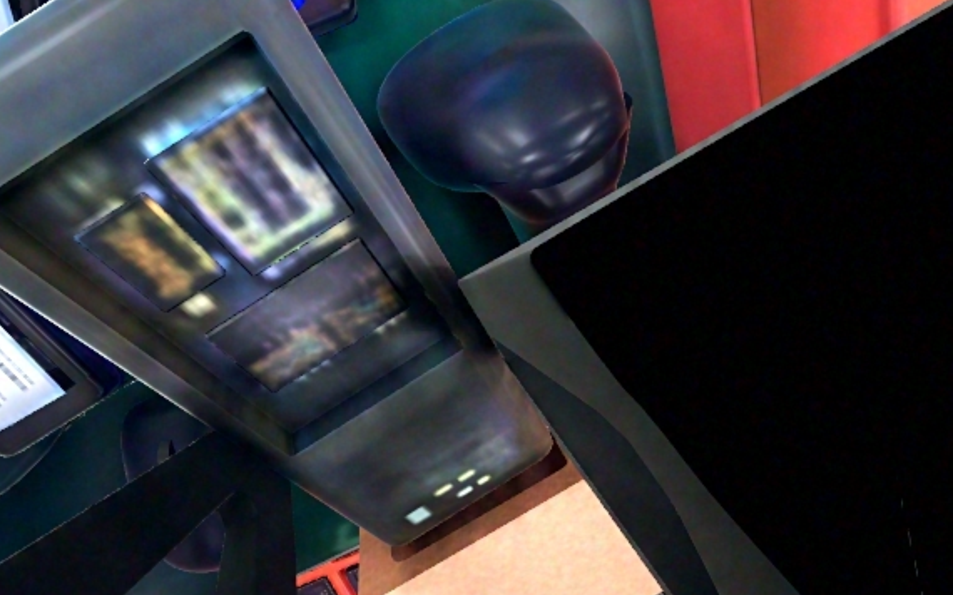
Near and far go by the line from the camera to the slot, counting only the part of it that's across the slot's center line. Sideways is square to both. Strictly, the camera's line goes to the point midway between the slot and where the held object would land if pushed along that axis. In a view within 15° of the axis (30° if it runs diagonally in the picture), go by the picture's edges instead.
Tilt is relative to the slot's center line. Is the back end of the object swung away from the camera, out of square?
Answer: No
